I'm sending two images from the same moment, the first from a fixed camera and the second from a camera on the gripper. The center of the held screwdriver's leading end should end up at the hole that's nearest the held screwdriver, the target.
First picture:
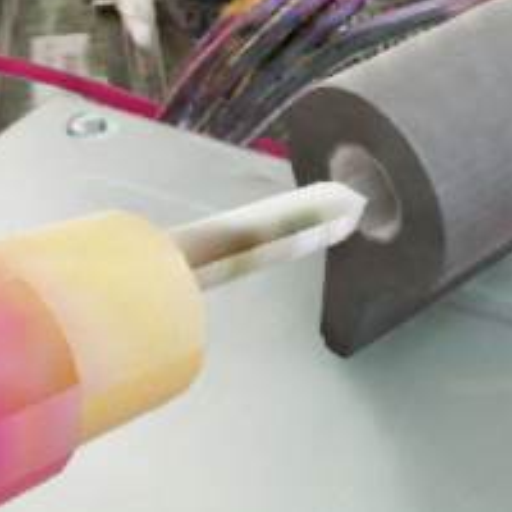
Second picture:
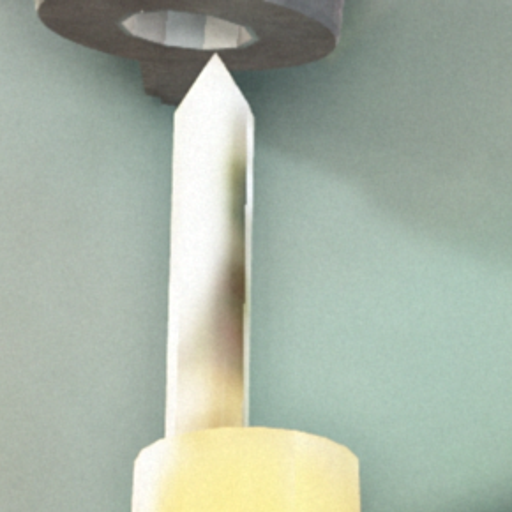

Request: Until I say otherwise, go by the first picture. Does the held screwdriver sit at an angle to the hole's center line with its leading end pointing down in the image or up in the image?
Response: down
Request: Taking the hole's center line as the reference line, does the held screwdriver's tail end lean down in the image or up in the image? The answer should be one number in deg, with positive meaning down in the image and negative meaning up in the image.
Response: -7
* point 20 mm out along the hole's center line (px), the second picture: (161, 308)
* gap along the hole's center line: 1.9 mm
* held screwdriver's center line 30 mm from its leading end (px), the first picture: (119, 285)
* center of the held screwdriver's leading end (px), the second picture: (215, 52)
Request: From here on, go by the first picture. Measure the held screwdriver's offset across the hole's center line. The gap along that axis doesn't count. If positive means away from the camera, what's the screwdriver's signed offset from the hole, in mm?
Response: -3.1 mm
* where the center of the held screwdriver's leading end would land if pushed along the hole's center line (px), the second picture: (218, 25)
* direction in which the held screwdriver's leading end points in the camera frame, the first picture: [0.49, -0.21, 0.84]
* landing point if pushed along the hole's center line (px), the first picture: (382, 190)
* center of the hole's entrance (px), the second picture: (187, 30)
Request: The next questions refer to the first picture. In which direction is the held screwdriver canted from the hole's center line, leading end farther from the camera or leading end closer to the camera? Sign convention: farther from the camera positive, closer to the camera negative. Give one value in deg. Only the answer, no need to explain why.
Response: 18
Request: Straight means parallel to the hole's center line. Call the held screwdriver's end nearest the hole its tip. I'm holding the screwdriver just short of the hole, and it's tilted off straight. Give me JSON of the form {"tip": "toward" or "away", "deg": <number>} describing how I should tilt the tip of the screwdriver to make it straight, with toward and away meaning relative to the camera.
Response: {"tip": "toward", "deg": 18}
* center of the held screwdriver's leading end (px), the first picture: (367, 199)
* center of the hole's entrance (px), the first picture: (363, 193)
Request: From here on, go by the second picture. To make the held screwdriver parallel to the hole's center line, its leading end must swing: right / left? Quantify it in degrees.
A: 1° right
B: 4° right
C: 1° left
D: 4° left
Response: B
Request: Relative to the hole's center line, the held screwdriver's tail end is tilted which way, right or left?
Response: right
